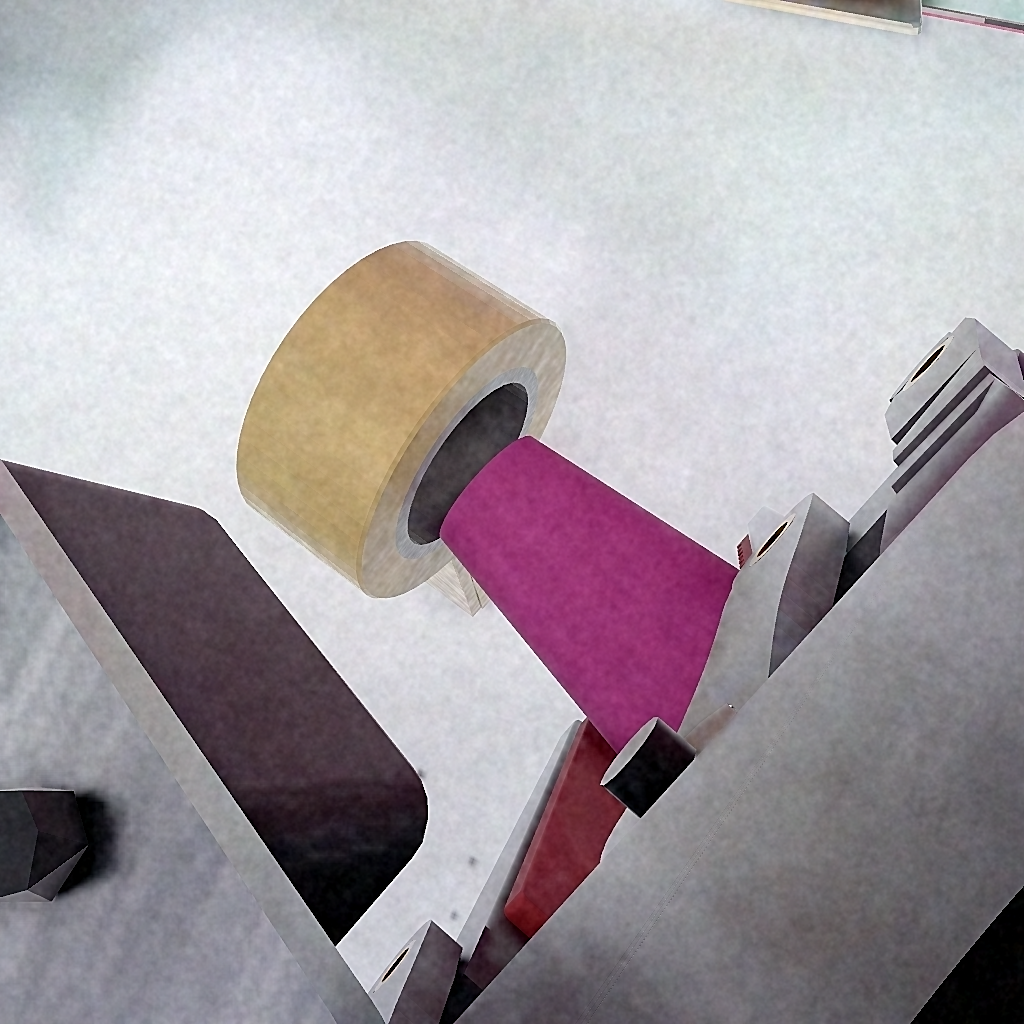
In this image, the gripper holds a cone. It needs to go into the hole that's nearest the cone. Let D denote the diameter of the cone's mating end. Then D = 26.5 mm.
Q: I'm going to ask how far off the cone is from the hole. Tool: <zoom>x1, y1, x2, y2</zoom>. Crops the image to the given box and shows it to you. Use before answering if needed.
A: <zoom>210, 240, 700, 730</zoom>
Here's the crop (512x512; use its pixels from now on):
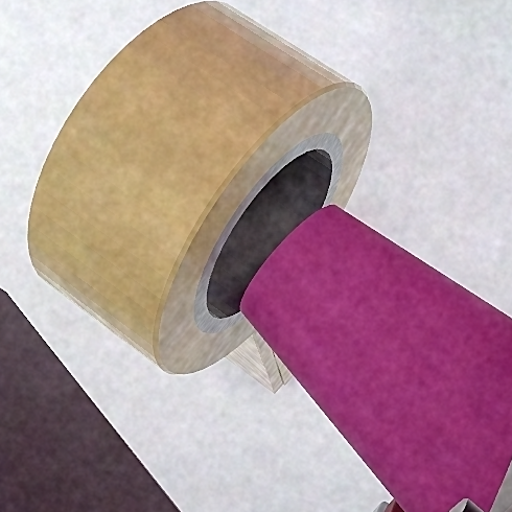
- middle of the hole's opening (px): [271, 235]
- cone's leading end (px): [289, 259]
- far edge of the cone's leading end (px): [303, 267]
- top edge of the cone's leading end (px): [337, 204]
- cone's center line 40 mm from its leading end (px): [493, 438]
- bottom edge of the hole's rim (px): [214, 317]
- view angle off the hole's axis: 71 degrees
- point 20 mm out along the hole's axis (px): [376, 307]
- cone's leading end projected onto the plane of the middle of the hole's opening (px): [262, 241]
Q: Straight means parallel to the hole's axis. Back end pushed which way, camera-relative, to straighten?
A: Toward the camera.
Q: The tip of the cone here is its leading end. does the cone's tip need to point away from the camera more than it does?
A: yes
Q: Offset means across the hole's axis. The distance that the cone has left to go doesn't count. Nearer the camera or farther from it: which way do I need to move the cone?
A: Farther from it.
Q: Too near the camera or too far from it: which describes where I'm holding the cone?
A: Too near the camera.
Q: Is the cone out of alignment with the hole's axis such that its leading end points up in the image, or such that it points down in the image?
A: up
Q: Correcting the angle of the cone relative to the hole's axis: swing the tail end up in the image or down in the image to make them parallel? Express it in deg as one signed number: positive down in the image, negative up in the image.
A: -6
